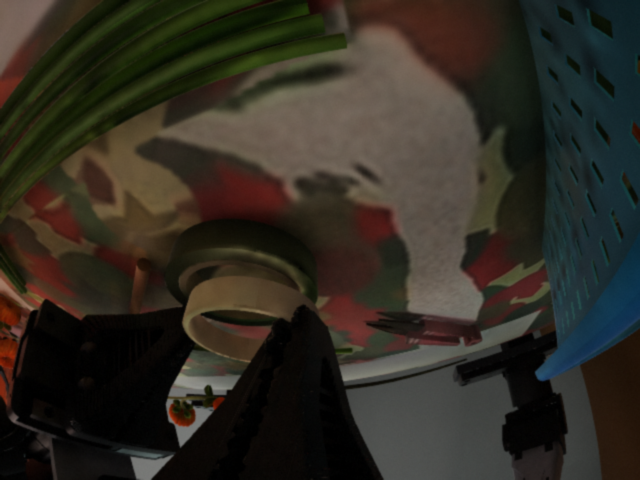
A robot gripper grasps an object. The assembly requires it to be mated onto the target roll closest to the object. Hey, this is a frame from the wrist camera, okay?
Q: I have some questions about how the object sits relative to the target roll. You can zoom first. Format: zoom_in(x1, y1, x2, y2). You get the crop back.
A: zoom_in(110, 130, 420, 440)
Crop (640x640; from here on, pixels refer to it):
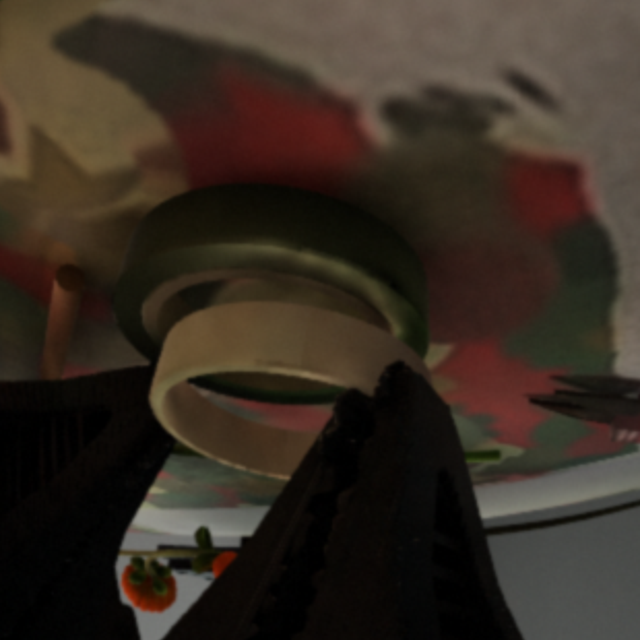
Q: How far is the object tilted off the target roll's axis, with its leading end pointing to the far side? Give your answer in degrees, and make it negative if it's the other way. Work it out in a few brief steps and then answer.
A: If it were straight, the object would be seen about 66° from end-on
It's seen about 62° from end-on
Its rear end leans 66 - 62 = 4° to the near side, so its leading end points to the far side
Answer: 4
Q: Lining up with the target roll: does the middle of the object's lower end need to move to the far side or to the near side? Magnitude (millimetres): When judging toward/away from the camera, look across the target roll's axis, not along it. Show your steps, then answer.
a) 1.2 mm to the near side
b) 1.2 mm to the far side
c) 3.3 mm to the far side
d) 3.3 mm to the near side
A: Leading end at (295, 382), target roll at (268, 344)
Gap along the axis ≈ 9.0 mm
Pushed straight on, it lands at (299, 340)
Its miss has a component of 8.1 px to the near side
Scale that way ≈ 2.45 px/mm
Offset = 8.1 / 2.45 = 3.3 mm
Answer: c
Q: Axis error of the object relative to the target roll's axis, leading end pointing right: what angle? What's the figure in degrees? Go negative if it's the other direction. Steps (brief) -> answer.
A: Leading end at (295, 382)
10 mm back along its center line: (289, 432)
If it were straight, that would be at (292, 434)
The difference has a component of 3.3 px left
At about 5.76 px/mm, that's 3.3 / 5.76 = 0.6 mm
Its rear end leans asin(0.6 / 10) = 3° that way, so its leading end points right
Answer: 3
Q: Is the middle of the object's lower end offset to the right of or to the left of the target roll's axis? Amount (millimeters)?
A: Right, 5.9 mm
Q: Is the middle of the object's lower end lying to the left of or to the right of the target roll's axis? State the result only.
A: Right
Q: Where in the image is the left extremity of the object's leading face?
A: (164, 358)
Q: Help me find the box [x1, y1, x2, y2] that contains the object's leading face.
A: [163, 301, 431, 437]
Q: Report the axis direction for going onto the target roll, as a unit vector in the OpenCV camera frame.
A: [-0.04, -0.76, 0.64]
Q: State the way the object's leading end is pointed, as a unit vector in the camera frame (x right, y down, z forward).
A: [0.00, -0.72, 0.70]
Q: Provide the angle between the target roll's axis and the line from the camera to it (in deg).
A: 62°
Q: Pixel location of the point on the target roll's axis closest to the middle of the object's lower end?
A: (263, 386)
